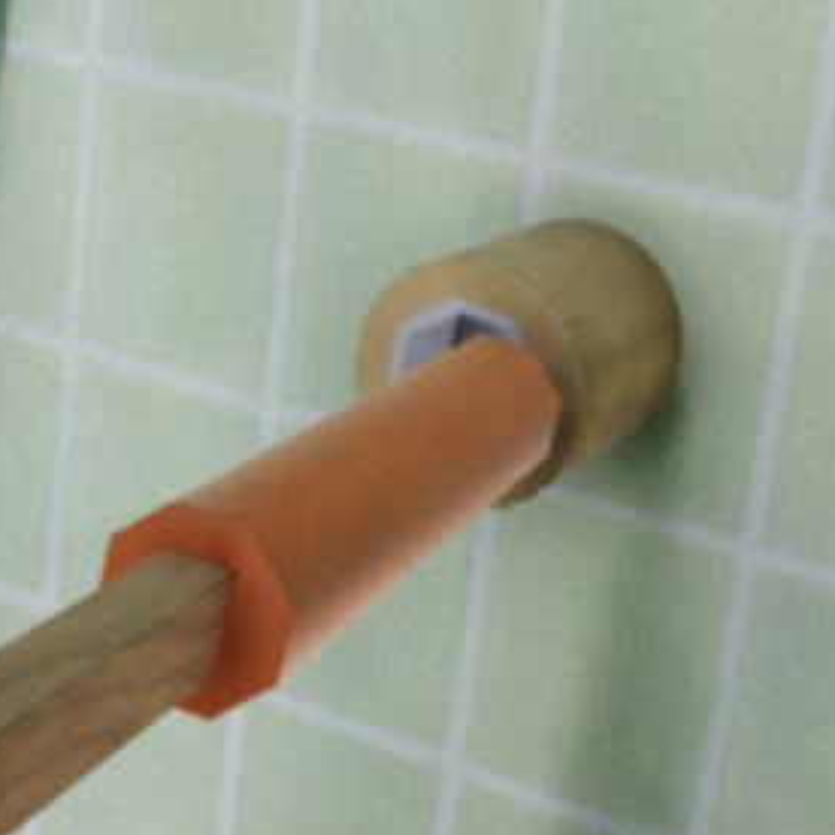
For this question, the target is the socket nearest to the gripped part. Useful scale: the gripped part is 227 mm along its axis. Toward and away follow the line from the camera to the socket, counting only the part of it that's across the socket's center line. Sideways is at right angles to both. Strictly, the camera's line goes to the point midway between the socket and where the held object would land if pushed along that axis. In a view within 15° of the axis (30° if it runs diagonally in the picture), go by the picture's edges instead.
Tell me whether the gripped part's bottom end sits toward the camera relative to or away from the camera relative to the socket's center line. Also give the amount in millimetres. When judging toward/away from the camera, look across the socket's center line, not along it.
8 mm toward

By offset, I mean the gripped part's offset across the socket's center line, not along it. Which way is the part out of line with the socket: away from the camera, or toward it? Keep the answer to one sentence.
It is out of line toward the camera.

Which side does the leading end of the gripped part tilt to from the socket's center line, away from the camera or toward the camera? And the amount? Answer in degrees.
8.9° away

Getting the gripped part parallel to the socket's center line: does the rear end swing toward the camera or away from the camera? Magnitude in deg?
8.9° away

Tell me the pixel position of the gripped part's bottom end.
(491, 406)

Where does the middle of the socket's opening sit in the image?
(463, 386)

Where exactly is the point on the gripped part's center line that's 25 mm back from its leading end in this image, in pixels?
(416, 457)

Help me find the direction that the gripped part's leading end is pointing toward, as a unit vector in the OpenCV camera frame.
[0.30, -0.09, 0.95]

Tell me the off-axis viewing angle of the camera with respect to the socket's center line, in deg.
31.1

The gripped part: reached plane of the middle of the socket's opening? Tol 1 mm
no

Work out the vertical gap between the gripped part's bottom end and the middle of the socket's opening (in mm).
9

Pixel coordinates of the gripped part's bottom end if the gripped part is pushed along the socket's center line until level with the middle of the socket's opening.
(526, 387)

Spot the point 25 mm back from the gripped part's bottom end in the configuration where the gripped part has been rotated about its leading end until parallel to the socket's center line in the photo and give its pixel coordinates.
(383, 465)

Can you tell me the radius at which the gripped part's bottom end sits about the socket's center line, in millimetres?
9
